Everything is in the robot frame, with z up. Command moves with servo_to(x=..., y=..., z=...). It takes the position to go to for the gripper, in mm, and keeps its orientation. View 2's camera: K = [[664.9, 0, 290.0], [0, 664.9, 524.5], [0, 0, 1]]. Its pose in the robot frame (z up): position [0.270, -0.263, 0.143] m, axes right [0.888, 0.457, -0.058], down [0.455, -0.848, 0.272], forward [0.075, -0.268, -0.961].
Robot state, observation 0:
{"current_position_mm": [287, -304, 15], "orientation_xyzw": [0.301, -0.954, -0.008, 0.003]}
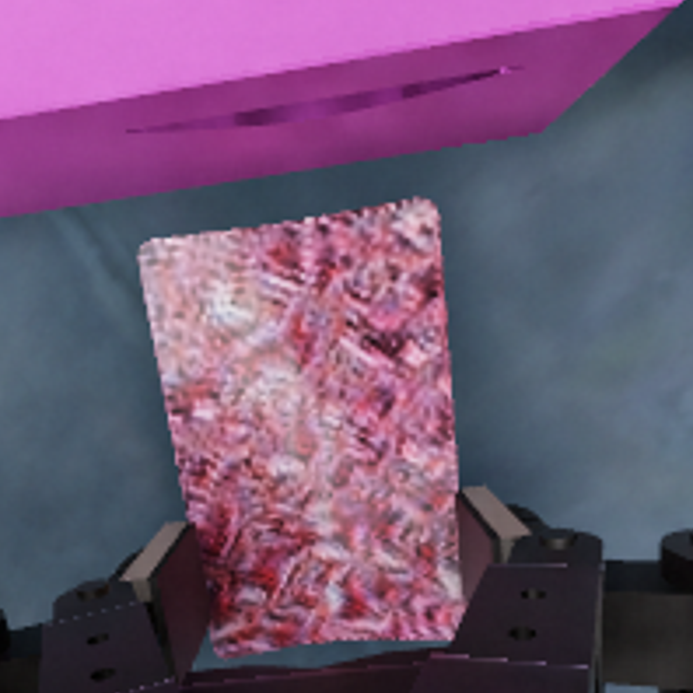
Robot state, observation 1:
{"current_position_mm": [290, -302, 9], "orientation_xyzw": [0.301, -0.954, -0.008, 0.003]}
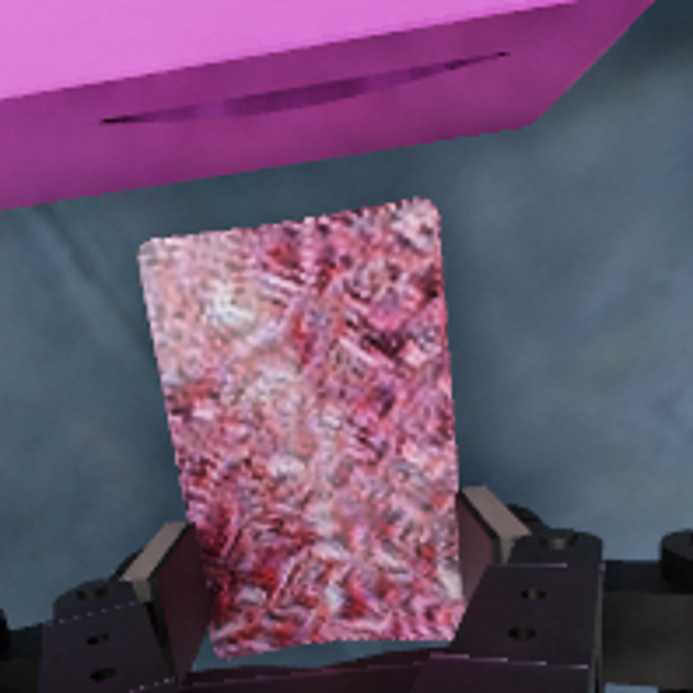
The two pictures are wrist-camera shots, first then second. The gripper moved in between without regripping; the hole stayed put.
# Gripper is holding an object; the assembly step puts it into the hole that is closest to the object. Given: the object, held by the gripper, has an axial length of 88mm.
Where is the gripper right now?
[290, -302, 9]

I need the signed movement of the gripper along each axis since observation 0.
[3, 2, -6]

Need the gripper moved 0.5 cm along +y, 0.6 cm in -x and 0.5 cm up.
servo_to(x=284, y=-297, z=14)
